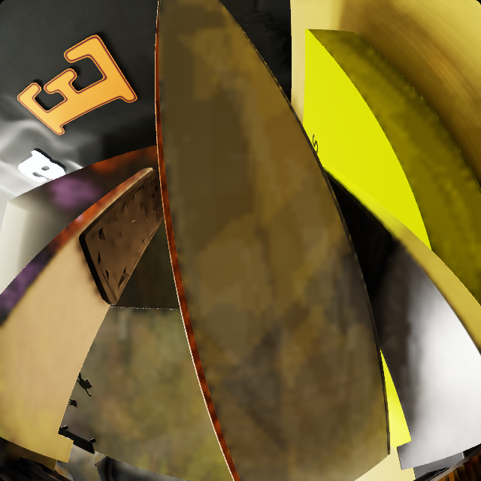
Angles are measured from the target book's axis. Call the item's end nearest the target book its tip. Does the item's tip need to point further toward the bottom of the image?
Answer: Yes
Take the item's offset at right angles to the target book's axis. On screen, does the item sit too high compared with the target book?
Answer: Yes
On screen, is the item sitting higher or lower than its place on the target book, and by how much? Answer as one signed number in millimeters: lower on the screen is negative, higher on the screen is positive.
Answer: +22.8 mm
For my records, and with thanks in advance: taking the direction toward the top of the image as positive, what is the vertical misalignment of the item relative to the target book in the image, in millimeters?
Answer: +22.8 mm
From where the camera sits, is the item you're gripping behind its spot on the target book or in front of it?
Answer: In front
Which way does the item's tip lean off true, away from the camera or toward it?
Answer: Away
